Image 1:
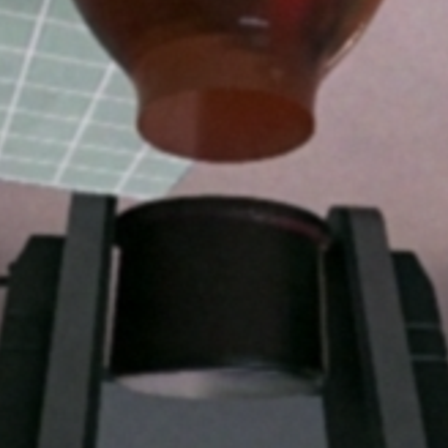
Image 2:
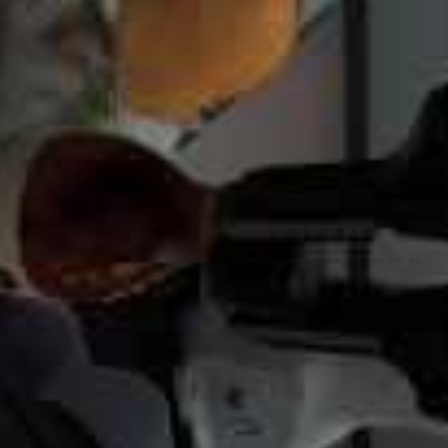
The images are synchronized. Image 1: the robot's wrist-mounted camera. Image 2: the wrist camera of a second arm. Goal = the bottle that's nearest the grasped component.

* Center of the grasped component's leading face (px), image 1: x=220, y=229
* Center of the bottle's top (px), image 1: x=225, y=128
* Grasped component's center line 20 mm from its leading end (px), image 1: x=217, y=378
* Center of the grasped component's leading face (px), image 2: x=230, y=258
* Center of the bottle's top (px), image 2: x=212, y=224
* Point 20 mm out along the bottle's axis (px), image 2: x=285, y=228
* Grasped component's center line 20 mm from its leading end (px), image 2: x=307, y=266
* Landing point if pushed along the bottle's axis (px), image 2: x=195, y=255
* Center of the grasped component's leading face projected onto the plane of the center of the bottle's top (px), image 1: x=221, y=167
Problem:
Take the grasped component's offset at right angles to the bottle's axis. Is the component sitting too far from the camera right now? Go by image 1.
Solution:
Yes
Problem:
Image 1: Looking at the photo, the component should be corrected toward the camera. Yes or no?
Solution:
Yes
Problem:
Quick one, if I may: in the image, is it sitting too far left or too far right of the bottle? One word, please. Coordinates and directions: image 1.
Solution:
left
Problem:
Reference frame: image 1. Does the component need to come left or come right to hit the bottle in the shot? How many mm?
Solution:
Right, 1 mm
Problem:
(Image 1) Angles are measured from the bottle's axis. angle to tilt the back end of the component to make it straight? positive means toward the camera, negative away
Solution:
+2°
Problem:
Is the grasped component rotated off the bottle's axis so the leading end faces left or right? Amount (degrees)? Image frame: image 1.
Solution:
Right, 1°
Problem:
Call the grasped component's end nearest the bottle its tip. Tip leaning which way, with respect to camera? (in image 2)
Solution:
Away from the camera.
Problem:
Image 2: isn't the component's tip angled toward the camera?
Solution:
no
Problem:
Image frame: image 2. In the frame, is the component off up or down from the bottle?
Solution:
down
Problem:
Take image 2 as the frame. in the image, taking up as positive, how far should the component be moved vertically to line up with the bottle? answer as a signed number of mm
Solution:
+10 mm
